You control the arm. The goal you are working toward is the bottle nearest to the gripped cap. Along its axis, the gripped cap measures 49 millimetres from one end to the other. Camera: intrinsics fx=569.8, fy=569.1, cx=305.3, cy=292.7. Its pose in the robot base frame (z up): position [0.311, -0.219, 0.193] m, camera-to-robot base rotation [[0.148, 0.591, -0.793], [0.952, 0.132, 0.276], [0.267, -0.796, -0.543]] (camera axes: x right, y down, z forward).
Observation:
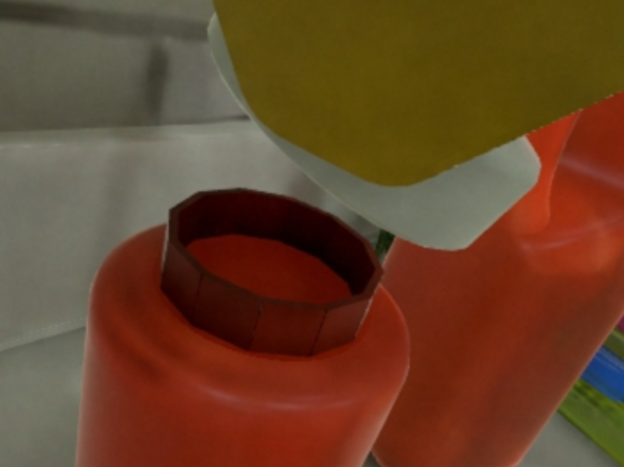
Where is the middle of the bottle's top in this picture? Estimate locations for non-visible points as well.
[277, 240]
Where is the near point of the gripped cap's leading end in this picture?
[331, 201]
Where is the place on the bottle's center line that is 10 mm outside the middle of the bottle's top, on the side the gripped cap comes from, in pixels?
[294, 182]
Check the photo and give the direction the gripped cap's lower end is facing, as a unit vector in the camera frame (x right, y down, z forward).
[-0.58, 0.63, 0.51]
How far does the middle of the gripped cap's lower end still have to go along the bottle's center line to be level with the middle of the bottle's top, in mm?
21.8 mm
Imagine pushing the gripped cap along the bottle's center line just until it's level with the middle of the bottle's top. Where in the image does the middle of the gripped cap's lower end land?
[300, 277]
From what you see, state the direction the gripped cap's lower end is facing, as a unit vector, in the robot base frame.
[-0.12, -0.33, -0.94]
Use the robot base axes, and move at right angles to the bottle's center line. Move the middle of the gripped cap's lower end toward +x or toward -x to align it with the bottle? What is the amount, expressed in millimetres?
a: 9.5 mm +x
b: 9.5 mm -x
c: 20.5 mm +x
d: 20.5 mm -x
b
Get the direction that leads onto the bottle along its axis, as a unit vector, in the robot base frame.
[0.00, 0.00, -1.00]
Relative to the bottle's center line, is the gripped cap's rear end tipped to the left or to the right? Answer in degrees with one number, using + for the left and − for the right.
-21
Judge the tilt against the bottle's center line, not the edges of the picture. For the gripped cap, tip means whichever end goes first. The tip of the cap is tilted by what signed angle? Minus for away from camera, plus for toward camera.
-2°
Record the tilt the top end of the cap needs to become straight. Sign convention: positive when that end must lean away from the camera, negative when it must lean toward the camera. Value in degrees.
2°
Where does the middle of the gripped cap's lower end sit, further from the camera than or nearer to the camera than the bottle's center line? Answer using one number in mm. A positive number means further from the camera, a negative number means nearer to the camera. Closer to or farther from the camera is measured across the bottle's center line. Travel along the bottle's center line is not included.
-8.5
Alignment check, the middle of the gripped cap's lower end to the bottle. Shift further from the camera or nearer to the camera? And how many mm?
8.5 mm further
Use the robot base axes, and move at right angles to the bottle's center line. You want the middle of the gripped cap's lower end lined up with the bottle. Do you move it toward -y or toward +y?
-y
